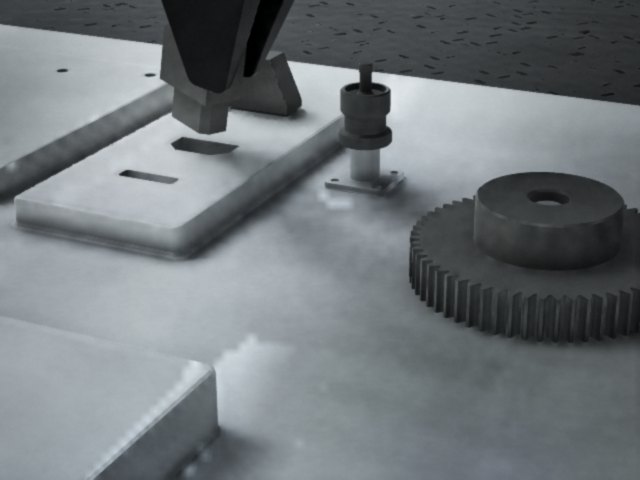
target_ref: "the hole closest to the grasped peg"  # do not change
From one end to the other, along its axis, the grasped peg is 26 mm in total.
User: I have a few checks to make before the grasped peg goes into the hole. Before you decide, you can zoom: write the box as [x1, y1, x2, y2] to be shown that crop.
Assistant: [110, 70, 250, 210]
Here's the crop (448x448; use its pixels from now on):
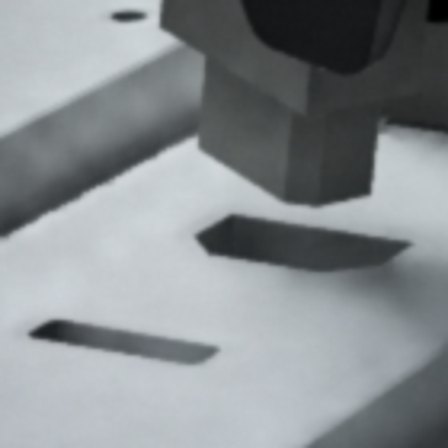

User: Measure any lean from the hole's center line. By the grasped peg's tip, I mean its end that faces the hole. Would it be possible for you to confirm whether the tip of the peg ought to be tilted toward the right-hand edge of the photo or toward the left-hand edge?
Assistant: It ought to be tilted toward the right-hand edge.

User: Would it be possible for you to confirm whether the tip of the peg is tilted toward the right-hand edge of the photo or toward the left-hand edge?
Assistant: It is tilted toward the left-hand edge.

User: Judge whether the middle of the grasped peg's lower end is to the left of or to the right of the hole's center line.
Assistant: Left

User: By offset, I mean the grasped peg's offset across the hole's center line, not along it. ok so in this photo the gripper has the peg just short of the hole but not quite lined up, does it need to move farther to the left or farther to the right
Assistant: farther to the right

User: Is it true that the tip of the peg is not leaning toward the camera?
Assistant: Yes

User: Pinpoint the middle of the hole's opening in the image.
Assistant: (294, 244)

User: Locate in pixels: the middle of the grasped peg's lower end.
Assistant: (277, 167)

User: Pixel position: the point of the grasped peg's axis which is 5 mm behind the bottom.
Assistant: (282, 114)

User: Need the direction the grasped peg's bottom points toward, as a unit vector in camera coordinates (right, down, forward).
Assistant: [-0.13, 0.87, 0.47]

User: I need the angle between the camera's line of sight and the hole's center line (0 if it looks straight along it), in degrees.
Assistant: 71 degrees

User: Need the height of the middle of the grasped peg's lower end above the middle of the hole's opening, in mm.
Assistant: 6.8 mm

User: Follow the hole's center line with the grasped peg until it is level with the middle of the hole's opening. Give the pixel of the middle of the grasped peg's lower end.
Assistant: (280, 240)
